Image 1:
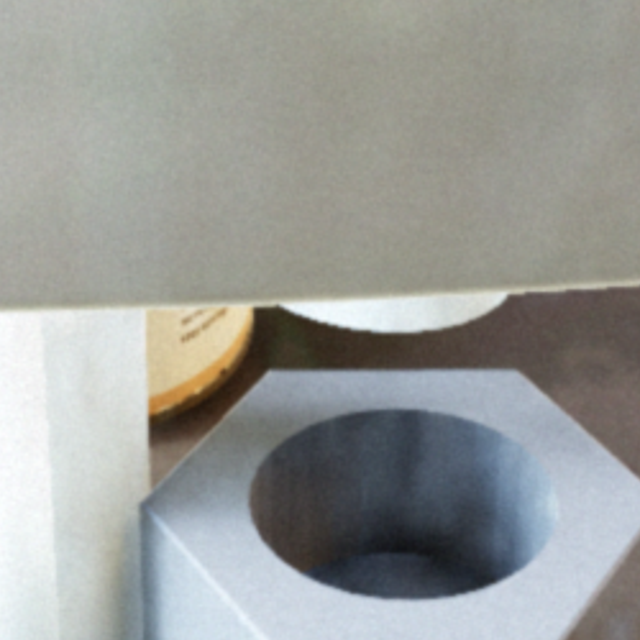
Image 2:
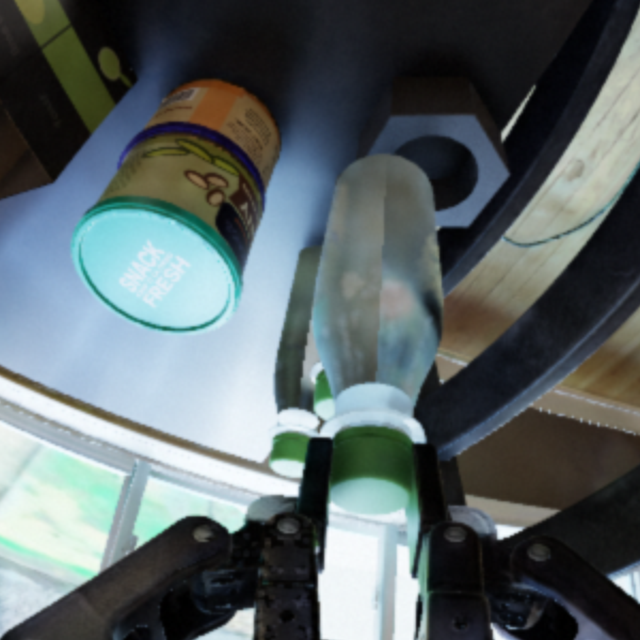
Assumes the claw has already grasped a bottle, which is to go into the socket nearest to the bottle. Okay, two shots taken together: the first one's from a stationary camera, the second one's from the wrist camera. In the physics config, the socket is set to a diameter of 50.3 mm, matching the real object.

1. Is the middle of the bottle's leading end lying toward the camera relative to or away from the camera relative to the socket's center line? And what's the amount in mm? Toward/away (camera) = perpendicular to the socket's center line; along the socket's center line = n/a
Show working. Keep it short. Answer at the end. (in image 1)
Image 1: leading end at (368, 250), socket at (403, 500)
Image 2: leading end at (383, 198), socket at (432, 175)
Let g be the gap along the axis, d the offset away from image 1's camera, and s the offset to the right in image 1
s ≈ -7.0 mm
In image 1 it looks 40.6 mm out along the axis: 0.79 g + 0.62 d + 0.01 s = 40.6
In image 2 it looks 10.3 mm out along the axis: 0.57 g - 0.49 d - 0.66 s = 10.3
Solving: g = 31.7 mm, d = 25.2 mm
Answer: Away, 25.2 mm
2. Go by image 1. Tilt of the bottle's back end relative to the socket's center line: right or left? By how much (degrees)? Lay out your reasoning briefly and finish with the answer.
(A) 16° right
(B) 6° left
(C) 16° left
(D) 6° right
Leading end at (368, 250)
10 mm back along its center line: (376, 197)
If it were straight, that would be at (370, 198)
The difference has a component of 6.2 px right
At about 6.19 px/mm, that's 6.2 / 6.19 = 1.0 mm
Its back end leans asin(1.0 / 10) = 6° that way, so its leading end points left
Answer: D
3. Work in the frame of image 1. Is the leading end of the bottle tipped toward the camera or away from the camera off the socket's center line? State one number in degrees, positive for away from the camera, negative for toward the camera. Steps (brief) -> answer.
If it were straight, the bottle would be seen about 57° from end-on
It's seen about 60° from end-on
Its back end leans 60 - 57 = 3° away from the camera, so its leading end points toward the camera
Answer: -3
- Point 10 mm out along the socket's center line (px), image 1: (405, 451)
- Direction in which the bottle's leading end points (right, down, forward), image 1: [-0.12, 0.81, 0.57]
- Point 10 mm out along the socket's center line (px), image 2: (433, 185)
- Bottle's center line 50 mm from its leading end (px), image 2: (380, 259)
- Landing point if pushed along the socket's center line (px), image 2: (385, 163)
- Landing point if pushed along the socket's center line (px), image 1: (364, 406)
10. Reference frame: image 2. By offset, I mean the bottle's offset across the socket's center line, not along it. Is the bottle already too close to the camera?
Yes
